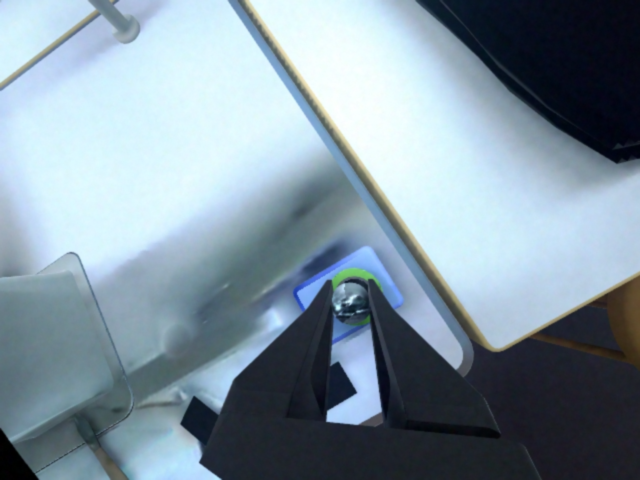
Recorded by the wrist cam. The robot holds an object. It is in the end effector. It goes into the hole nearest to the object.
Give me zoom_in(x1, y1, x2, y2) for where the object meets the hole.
zoom_in(310, 250, 410, 350)
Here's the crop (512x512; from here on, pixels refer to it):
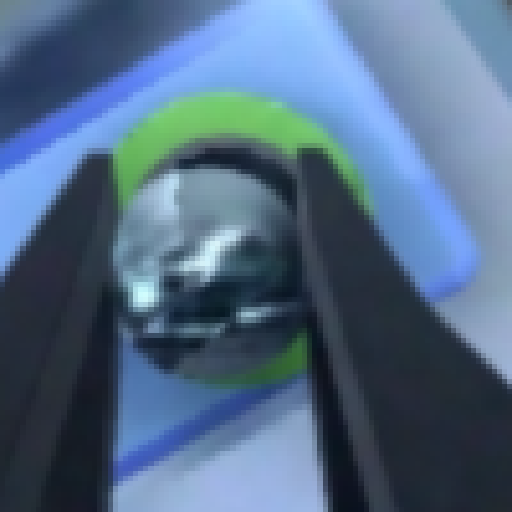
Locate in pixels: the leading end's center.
[207, 250]
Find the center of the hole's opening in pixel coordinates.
[229, 239]
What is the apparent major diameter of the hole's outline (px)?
188 px
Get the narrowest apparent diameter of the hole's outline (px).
179 px
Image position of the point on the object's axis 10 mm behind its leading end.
[207, 296]
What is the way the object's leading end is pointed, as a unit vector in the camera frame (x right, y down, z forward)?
[0.14, -0.25, 0.96]
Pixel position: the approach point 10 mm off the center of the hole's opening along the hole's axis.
[232, 253]
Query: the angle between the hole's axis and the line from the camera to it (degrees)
10°
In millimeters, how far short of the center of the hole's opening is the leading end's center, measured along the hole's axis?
Can't tell exactly from nearly end-on: roughly 4 to 20 mm. A look from the side would help.
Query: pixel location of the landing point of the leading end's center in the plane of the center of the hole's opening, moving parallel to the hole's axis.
[207, 235]
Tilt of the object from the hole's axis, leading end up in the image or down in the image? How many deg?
Up, 20°
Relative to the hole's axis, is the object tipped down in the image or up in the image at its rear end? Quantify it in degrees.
Down, 20°
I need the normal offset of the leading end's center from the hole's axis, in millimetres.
3 mm
